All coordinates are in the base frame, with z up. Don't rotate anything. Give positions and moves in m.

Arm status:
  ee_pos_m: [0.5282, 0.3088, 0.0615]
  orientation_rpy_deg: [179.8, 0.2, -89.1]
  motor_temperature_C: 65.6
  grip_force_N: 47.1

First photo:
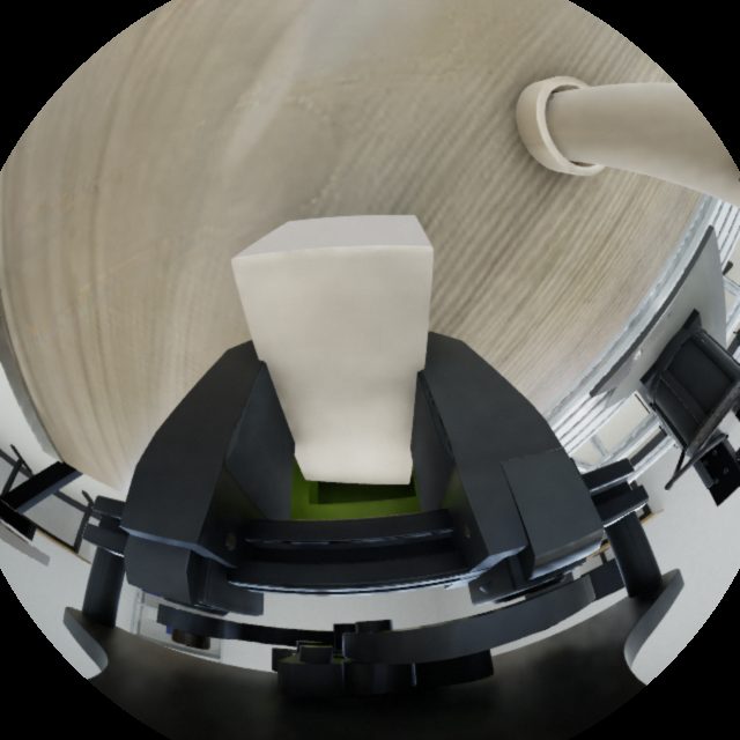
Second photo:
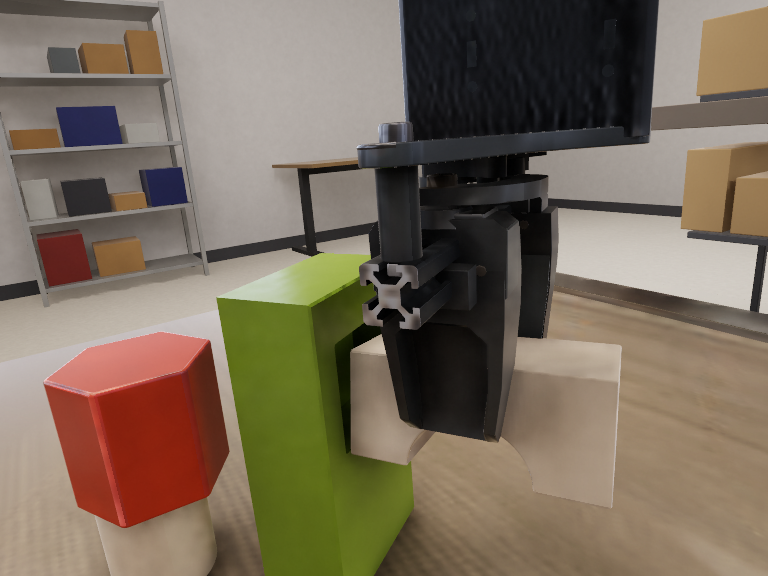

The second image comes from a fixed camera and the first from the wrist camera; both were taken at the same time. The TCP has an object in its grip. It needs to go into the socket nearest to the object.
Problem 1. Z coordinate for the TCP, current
0.0615
